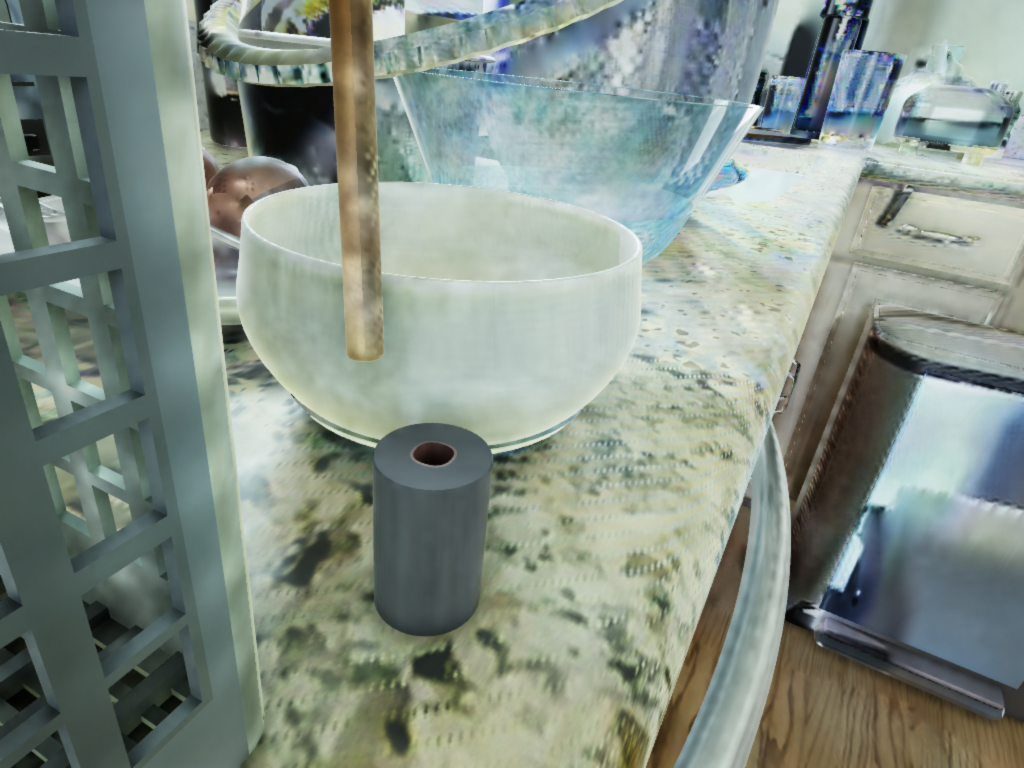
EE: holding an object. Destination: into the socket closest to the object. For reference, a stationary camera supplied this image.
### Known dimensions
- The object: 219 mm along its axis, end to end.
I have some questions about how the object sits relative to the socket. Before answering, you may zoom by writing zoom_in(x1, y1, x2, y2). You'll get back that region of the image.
zoom_in(100, 150, 510, 560)
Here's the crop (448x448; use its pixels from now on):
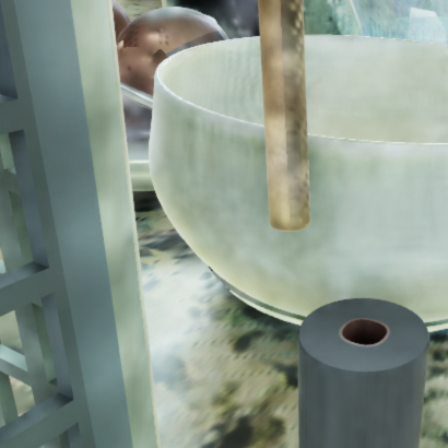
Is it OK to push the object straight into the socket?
Not yet. Swing the object's top 2.4 degrees to the right and 13.4 degrees toward the viewer, pivoting on its lower end. Shift the object 11.0 mm to the right and 5.3 mm away from the viewer. Then slide it straight in.
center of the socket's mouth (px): (364, 331)
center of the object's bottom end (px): (290, 228)
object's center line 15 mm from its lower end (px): (285, 116)
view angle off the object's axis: 77.7 degrees
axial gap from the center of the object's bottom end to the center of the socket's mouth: 20.7 mm
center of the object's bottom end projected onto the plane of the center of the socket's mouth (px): (292, 352)
